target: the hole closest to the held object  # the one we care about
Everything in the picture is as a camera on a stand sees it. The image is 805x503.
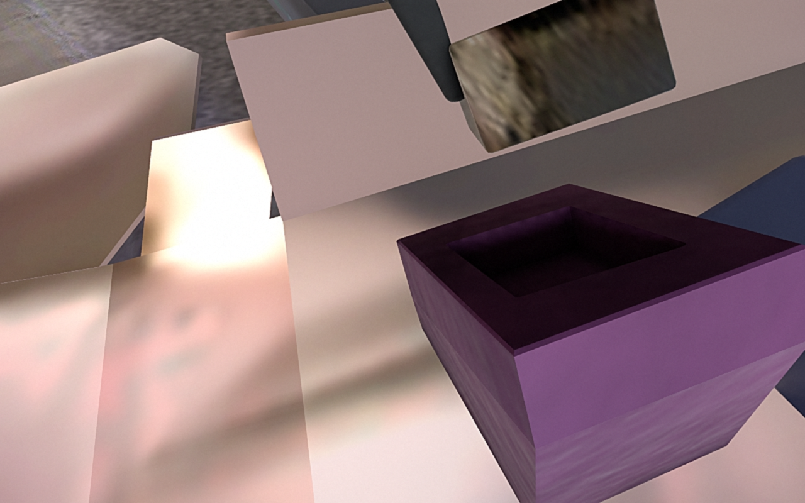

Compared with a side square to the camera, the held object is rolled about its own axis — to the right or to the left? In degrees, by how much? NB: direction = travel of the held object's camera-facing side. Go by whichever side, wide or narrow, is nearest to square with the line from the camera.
10° right
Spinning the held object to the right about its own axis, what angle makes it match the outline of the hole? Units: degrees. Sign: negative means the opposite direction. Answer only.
16
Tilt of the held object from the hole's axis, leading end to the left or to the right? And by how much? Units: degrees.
6° right
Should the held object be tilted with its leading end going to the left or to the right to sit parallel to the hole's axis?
left
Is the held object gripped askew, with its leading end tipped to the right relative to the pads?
no
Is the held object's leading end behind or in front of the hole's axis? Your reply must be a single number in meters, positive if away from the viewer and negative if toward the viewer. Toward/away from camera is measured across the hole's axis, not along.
-0.002
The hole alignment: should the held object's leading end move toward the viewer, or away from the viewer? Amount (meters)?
0.002 m away
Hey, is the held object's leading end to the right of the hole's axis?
yes
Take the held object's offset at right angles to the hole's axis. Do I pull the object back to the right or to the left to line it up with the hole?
left
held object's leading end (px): (554, 114)
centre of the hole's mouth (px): (548, 244)
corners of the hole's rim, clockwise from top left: (444, 244), (566, 204), (688, 243), (522, 302)
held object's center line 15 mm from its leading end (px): (532, 40)
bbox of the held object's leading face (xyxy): [471, 84, 677, 154]
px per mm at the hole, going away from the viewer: 1.5
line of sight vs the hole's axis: 70°
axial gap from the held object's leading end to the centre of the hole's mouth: 0.028 m
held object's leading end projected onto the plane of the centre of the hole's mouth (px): (577, 241)
